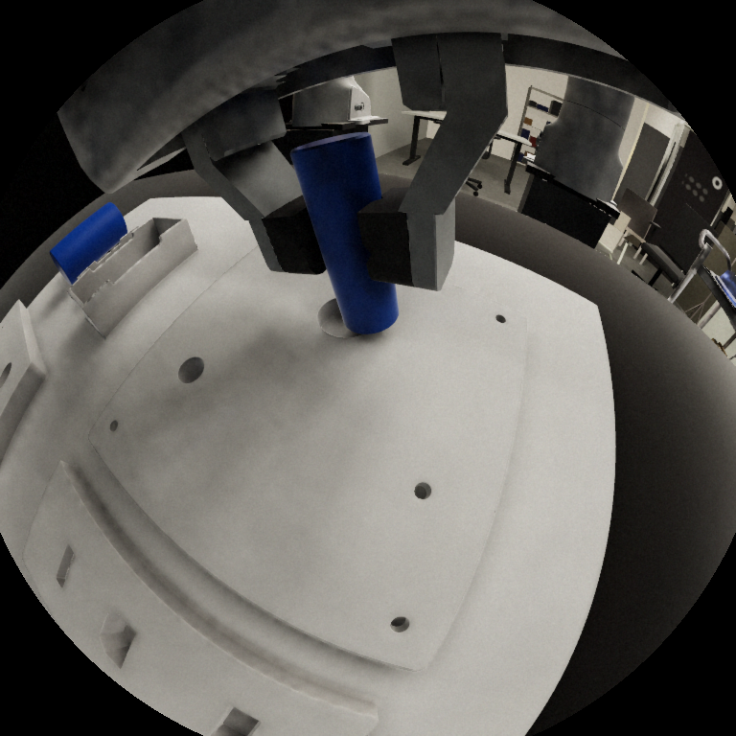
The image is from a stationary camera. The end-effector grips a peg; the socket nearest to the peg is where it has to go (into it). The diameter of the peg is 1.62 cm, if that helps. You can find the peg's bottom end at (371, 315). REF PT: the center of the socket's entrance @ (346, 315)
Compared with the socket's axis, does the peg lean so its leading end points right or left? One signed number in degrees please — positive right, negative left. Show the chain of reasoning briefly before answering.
Leading end at (371, 315)
30 mm back along its center line: (348, 219)
If it were straight, that would be at (377, 220)
The difference has a component of 28.9 px left
At about 4.55 px/mm, that's 28.9 / 4.55 = 6.4 mm
Its top leans asin(6.4 / 30) = 12° that way, so its leading end points right
So: +12
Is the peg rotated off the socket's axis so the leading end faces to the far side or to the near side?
near side
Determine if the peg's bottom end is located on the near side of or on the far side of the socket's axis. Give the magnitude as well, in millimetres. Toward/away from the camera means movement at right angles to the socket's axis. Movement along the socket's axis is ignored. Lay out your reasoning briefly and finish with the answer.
Leading end at (371, 315), socket at (346, 315)
Gap along the axis ≈ 2.1 mm
Pushed straight in, it lands at (370, 320)
Its miss has a component of 4.2 px to the near side
Scale that way ≈ 2.42 px/mm
Offset = 4.2 / 2.42 = 1.7 mm
So: near side, 1.7 mm
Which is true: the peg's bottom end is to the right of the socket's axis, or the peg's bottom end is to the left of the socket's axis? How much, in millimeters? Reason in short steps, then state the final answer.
Leading end at (371, 315), socket at (346, 315)
Gap along the axis ≈ 2.1 mm
Pushed straight in, it lands at (370, 320)
Its miss has a component of 24.4 px right
Scale that way ≈ 3.37 px/mm
Offset = 24.4 / 3.37 = 7.2 mm
So: right, 7.2 mm
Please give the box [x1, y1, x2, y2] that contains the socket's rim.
[317, 296, 375, 337]
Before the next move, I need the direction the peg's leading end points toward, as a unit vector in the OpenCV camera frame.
[0.17, 0.60, 0.78]
